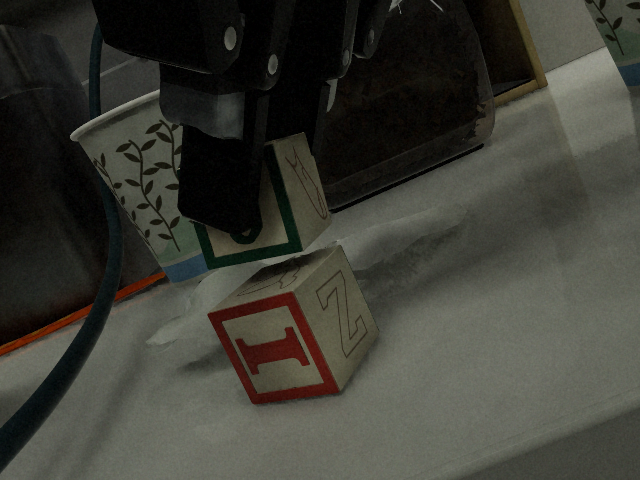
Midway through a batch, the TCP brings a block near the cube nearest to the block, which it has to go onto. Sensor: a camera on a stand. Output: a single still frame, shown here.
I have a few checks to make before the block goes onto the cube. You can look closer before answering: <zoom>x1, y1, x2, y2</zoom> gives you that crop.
<zoom>120, 110, 410, 400</zoom>
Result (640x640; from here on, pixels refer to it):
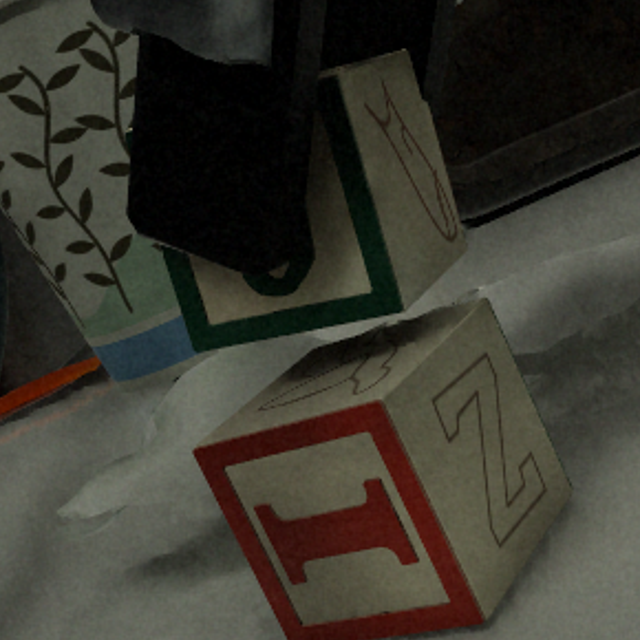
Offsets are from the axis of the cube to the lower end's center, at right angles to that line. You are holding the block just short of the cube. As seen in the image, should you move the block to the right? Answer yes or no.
No
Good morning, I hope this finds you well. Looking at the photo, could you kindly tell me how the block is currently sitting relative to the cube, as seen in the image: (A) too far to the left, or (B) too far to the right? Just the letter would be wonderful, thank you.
B
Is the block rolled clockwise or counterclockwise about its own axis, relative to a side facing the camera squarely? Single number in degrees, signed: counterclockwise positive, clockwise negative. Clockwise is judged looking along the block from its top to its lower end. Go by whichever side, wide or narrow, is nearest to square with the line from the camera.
-24
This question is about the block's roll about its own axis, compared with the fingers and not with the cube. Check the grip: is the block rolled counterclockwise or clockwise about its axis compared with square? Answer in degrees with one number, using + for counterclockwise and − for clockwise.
10
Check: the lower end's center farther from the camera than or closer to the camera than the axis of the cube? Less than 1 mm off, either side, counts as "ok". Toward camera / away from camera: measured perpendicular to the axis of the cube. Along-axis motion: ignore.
Farther
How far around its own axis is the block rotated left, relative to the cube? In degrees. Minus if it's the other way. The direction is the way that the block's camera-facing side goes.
-11
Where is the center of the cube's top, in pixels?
(342, 369)
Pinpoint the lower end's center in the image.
(338, 300)
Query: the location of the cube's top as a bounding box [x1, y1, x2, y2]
[187, 293, 489, 450]
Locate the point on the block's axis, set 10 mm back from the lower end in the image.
(317, 229)
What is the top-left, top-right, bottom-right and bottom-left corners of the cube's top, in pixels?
(187, 450), (313, 346), (489, 293), (379, 399)
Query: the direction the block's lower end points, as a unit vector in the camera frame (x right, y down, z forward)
[0.26, 0.94, 0.20]
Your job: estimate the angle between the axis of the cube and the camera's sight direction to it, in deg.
77
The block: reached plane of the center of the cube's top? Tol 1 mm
No
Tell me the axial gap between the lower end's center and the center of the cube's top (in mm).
6
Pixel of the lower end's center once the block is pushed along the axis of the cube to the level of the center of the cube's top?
(357, 338)
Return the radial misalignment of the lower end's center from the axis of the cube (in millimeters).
14
